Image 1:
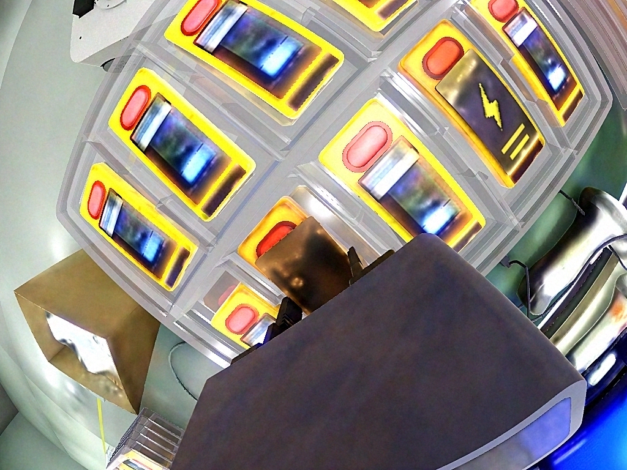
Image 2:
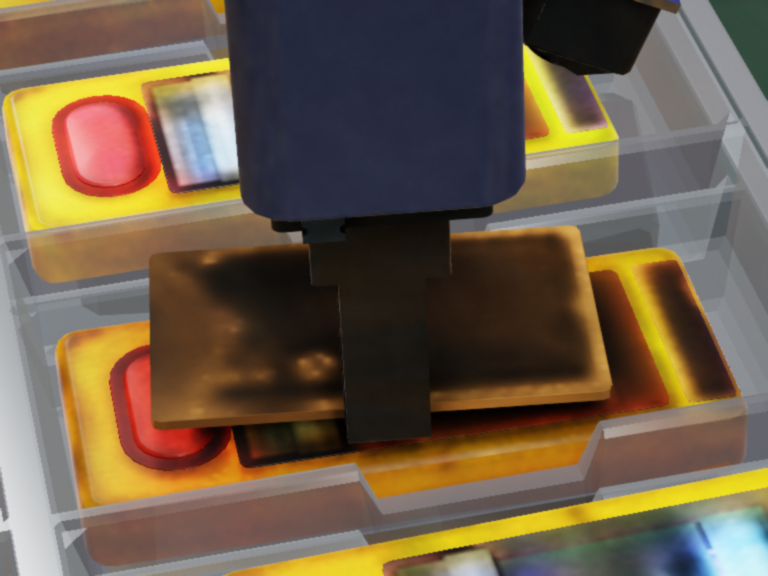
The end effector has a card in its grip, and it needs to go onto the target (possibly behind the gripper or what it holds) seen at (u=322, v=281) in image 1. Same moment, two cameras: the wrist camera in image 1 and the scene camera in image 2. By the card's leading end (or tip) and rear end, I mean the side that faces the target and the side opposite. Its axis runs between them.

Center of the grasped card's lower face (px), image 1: (322, 281)
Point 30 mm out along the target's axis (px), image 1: (321, 303)
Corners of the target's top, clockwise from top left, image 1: (283, 196), (403, 305), (352, 344), (234, 252)
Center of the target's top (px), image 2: (394, 370)
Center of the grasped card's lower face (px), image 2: (373, 328)
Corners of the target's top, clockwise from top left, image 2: (52, 328), (675, 240), (754, 413), (82, 514)
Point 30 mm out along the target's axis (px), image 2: (388, 246)
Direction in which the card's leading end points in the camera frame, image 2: [0.03, 0.81, 0.59]
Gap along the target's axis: 9 mm
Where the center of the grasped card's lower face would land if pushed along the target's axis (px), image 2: (375, 362)
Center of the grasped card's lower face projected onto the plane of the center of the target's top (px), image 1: (322, 276)

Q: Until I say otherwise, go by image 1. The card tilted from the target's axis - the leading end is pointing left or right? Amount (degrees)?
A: 0.8 degrees left

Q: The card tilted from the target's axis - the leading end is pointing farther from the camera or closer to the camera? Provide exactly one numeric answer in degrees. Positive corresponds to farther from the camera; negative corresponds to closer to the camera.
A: 0.2

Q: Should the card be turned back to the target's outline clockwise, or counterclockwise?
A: counterclockwise

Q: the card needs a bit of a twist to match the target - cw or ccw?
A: ccw

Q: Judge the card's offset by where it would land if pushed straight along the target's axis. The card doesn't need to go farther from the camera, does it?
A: Yes, it does.

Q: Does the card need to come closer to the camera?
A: No.
